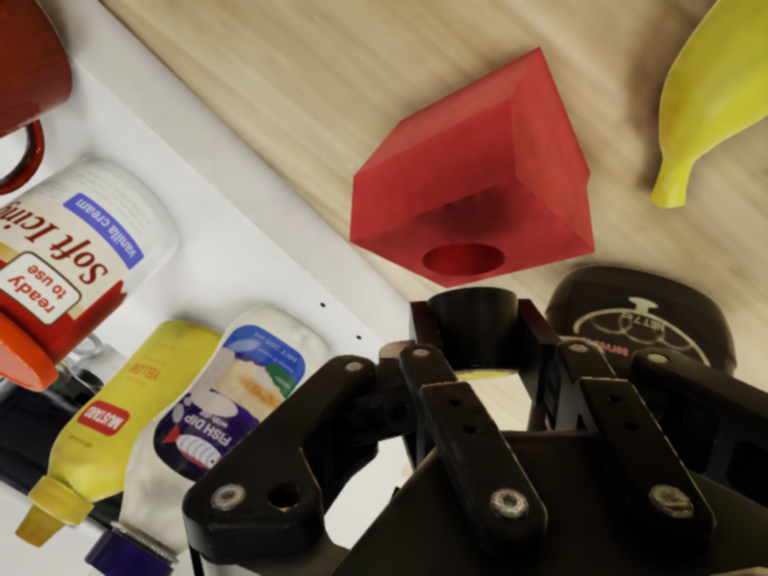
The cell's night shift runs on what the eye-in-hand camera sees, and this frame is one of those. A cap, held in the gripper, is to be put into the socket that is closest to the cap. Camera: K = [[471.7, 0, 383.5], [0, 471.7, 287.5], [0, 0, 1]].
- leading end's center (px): [471, 300]
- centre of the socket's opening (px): [463, 260]
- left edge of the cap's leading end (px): [426, 304]
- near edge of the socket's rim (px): [462, 243]
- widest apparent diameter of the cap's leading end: 91 px
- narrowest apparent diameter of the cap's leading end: 25 px
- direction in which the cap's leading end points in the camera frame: [-0.03, -0.95, 0.32]
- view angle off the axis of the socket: 67°
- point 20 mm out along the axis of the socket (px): [464, 305]
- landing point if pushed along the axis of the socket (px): [468, 235]
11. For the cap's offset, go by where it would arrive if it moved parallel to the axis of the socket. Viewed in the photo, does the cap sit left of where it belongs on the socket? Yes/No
No
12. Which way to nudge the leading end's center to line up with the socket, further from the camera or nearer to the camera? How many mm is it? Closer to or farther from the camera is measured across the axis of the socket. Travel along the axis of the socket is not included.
24 mm further
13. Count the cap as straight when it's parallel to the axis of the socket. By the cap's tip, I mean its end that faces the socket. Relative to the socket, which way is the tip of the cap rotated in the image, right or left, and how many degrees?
Left, 3 degrees
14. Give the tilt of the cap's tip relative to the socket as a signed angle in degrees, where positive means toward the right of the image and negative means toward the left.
-3°
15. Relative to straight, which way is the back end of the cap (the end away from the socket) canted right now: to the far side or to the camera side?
Far side
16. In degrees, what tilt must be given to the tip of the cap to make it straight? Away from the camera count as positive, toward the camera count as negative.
+2°
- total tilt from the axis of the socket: 4°
